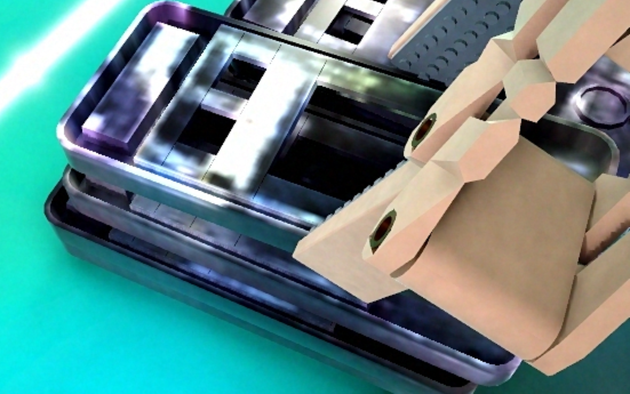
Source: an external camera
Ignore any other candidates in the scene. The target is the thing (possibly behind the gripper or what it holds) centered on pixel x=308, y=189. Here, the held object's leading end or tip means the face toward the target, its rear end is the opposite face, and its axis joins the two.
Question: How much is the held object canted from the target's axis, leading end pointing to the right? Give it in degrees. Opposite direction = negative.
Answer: -0.1

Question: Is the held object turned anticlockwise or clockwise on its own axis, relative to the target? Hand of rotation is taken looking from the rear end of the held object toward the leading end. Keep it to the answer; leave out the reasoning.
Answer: Anticlockwise

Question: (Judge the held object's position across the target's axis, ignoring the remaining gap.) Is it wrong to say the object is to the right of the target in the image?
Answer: No

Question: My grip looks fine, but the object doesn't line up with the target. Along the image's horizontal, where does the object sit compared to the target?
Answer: To the right of it.

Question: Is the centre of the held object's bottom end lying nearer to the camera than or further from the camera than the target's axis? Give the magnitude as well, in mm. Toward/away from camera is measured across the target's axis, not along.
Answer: 0.2 mm nearer
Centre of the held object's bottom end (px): (329, 166)
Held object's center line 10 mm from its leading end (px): (331, 143)
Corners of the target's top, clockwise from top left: (153, 46), (575, 195), (518, 384), (49, 185)
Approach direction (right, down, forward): [0.03, 0.57, 0.82]
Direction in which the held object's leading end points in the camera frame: [0.03, 0.57, 0.82]

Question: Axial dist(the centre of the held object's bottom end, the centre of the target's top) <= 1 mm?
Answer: No
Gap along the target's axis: 12.3 mm
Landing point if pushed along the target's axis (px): (327, 191)
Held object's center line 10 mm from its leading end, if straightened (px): (330, 143)
